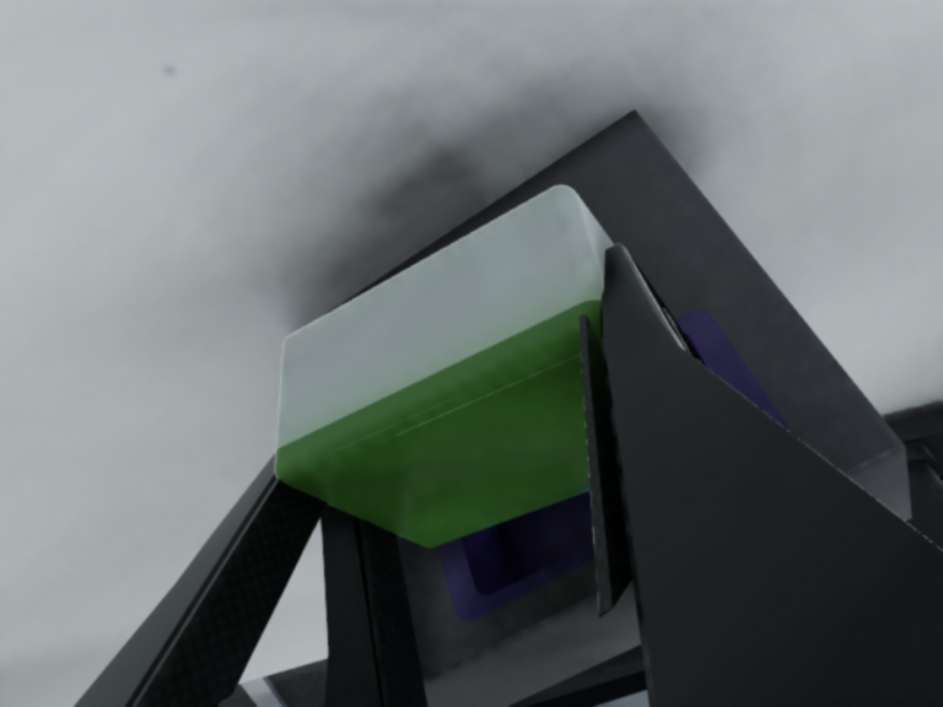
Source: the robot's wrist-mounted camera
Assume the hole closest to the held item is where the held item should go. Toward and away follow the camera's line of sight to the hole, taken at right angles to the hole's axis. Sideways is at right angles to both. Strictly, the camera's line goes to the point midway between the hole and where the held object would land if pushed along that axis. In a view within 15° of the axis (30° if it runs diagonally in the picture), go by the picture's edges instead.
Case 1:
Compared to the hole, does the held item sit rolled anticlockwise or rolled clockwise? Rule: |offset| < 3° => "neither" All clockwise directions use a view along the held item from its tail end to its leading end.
clockwise
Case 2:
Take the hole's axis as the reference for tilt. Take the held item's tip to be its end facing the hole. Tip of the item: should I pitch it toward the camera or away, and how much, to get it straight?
Away, 4°
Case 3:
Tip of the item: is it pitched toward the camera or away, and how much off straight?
Toward, 4°
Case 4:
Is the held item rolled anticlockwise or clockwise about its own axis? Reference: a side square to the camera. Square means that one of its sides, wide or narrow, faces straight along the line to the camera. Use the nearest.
clockwise
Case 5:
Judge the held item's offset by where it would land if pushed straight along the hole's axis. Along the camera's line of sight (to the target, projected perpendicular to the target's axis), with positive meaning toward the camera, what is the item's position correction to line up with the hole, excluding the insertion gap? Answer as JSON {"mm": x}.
{"mm": 4}
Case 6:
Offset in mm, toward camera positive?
-4 mm
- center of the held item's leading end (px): (545, 435)
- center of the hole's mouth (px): (583, 461)
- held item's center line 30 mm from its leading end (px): (444, 356)
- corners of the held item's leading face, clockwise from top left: (419, 425), (666, 313), (714, 450), (428, 553)
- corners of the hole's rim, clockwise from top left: (439, 467), (684, 327), (766, 453), (479, 600)
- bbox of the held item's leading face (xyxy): [419, 313, 714, 553]
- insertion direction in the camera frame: [0.49, 0.46, 0.75]
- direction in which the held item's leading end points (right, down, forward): [0.55, 0.45, 0.70]
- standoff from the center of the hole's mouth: 8 mm
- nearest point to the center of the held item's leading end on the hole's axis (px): (565, 444)
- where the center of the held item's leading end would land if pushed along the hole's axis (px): (563, 452)
